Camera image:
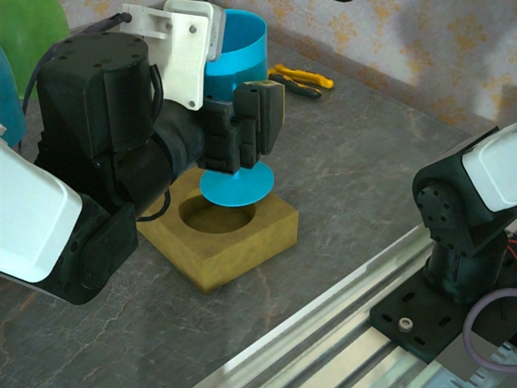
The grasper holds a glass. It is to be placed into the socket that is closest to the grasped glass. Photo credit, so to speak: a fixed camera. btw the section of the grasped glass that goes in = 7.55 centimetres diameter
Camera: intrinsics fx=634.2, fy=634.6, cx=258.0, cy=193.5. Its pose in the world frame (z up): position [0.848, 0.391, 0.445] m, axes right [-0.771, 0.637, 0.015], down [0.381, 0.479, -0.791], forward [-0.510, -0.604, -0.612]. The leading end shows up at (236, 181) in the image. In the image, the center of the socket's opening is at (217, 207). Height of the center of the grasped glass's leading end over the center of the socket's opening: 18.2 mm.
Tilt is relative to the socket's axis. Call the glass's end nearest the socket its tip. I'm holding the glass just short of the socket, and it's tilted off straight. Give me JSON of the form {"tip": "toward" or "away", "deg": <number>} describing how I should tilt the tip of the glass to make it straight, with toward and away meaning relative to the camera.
{"tip": "toward", "deg": 3}
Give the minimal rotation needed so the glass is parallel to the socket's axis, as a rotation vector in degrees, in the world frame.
[-1, -6, 0]
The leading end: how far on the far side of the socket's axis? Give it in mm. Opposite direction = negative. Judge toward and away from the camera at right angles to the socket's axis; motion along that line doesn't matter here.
19.1
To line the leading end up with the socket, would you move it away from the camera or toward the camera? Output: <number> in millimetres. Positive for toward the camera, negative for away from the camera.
19.1
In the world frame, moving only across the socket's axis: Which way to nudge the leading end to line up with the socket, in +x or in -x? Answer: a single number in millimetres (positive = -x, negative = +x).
-27.6
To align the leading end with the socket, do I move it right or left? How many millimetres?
left, 20.2 mm
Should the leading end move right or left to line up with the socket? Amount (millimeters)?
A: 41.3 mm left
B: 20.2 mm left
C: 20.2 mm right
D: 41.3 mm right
B
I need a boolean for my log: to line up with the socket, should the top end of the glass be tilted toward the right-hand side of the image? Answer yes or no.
yes
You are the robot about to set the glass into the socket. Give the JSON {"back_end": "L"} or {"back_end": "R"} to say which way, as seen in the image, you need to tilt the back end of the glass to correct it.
{"back_end": "R"}
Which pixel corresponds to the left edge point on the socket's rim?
(178, 208)
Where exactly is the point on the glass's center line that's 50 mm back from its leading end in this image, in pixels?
(232, 141)
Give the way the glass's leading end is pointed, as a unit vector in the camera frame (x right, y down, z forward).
[0.07, 0.75, 0.65]
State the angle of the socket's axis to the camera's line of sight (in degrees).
51 degrees
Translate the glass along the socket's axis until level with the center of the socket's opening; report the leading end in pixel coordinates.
(237, 195)
